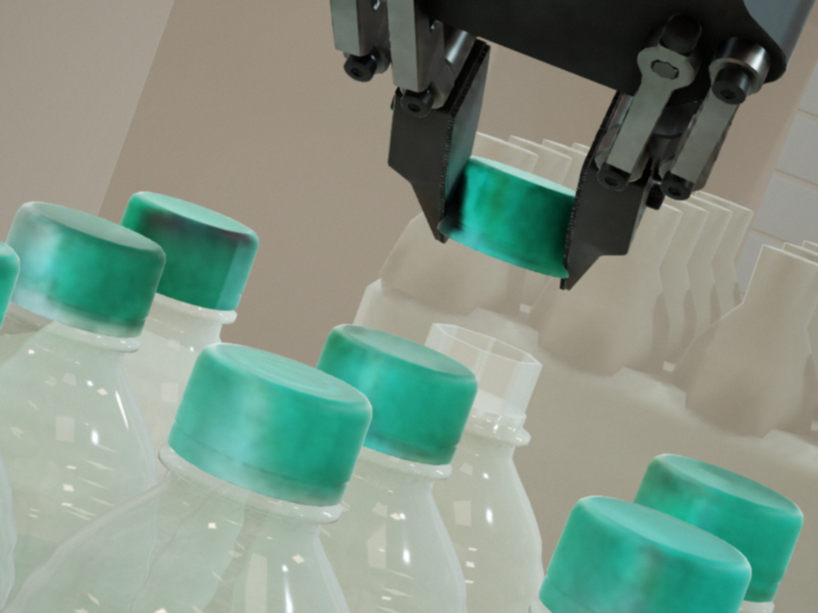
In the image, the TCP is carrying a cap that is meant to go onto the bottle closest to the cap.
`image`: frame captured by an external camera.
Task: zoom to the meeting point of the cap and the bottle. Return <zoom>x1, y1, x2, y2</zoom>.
<zoom>320, 150, 630, 460</zoom>
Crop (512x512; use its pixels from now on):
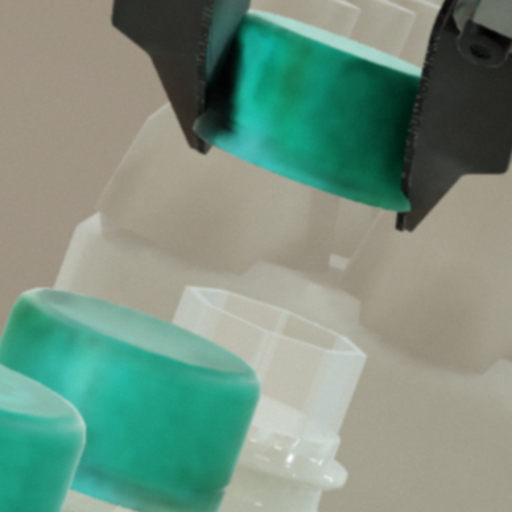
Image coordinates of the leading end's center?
(301, 171)
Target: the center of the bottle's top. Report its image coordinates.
(276, 320)
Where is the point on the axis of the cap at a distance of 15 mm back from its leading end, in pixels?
(341, 64)
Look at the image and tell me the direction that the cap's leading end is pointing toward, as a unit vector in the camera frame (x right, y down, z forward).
[-0.34, 0.93, 0.13]
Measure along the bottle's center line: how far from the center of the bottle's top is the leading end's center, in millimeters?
19.1 mm
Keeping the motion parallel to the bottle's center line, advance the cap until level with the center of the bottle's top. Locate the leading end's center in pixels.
(250, 306)
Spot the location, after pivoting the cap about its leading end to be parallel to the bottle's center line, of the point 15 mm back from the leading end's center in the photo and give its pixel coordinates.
(341, 65)
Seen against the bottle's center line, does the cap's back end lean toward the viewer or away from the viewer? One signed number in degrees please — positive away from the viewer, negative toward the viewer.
0.4
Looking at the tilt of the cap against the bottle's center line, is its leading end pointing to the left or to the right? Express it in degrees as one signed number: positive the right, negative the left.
0.2
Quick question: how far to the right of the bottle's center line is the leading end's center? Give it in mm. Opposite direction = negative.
-3.9
